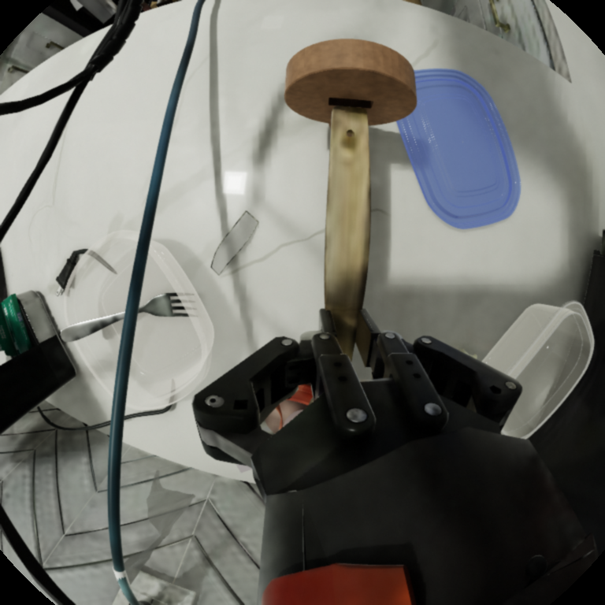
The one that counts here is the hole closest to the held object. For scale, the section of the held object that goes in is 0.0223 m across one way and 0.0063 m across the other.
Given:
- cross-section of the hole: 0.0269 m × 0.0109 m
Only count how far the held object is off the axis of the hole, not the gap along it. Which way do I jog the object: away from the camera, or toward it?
toward

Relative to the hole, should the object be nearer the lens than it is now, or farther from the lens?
Nearer

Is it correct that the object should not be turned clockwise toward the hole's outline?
Yes

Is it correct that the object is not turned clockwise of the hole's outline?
No
